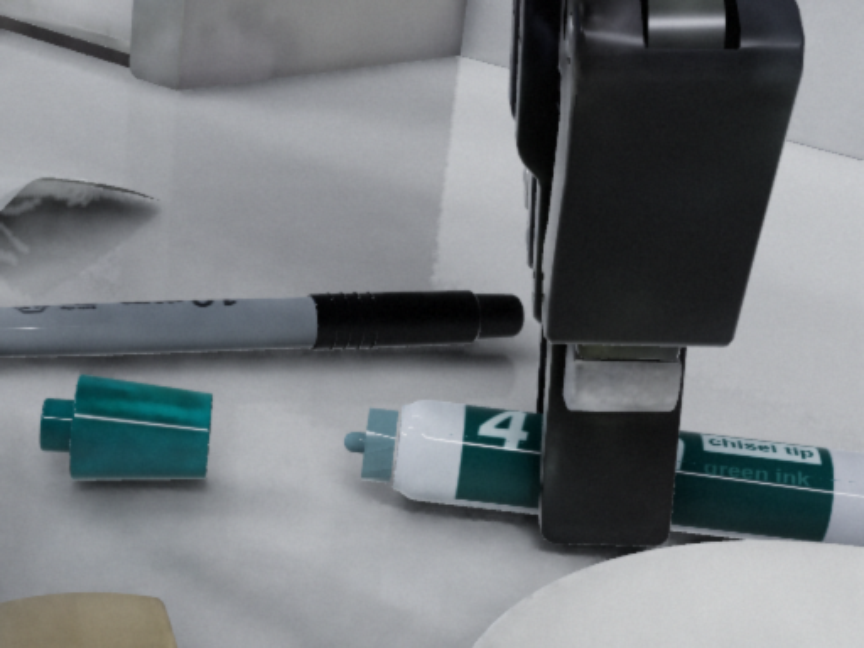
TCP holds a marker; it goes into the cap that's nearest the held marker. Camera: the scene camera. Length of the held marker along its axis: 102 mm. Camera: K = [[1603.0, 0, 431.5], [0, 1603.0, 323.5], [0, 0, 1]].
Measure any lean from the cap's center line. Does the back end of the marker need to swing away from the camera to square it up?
Yes

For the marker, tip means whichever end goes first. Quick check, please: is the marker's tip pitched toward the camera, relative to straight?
No

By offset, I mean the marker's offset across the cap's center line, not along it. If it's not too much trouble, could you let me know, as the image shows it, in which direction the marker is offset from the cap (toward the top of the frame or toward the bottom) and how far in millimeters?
Toward the top of the frame, 0.8 mm

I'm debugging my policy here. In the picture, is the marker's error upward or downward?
Upward

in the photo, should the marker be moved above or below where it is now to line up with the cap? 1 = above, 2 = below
2

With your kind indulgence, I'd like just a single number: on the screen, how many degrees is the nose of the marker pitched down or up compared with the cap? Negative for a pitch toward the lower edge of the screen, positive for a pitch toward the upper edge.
+3°

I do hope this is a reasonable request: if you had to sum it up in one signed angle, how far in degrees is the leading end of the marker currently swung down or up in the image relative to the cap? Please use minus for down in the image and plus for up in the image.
+3°

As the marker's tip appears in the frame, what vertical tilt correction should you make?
Tip tilted down
